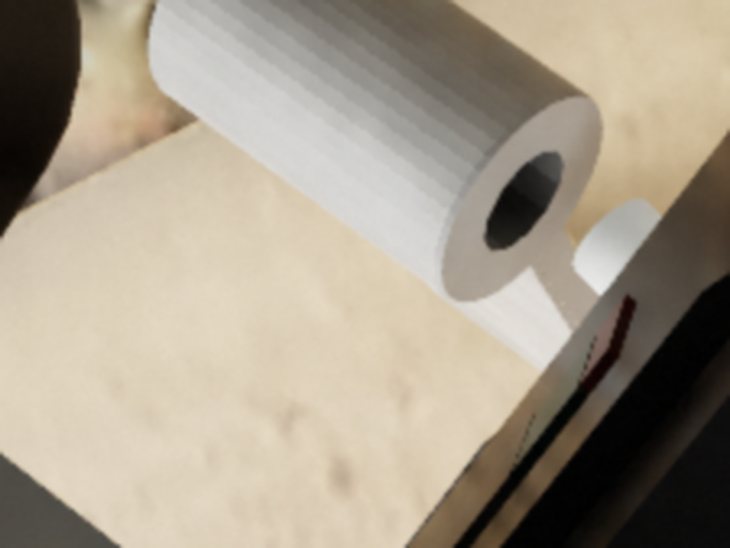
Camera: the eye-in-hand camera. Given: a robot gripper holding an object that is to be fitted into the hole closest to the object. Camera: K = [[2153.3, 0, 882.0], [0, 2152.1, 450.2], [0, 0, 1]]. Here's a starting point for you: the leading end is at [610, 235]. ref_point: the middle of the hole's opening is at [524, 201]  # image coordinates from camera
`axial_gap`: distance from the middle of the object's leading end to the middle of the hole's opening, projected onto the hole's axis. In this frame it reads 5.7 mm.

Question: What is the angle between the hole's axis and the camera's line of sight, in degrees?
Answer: 67 deg
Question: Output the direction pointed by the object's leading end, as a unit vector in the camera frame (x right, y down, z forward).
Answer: [-0.69, -0.69, 0.21]
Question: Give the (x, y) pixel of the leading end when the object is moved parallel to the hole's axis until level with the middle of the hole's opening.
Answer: [556, 197]
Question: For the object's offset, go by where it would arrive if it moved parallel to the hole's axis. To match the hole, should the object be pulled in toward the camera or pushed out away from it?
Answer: Pulled in
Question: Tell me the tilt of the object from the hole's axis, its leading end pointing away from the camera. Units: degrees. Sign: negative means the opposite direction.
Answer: 1
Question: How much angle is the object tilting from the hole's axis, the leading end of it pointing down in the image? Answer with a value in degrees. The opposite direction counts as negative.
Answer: -10
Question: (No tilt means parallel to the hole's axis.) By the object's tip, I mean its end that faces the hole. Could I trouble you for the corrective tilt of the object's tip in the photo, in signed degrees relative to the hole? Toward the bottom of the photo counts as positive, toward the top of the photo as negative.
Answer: +10°
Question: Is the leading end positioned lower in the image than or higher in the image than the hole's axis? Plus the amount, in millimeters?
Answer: higher, 1.7 mm
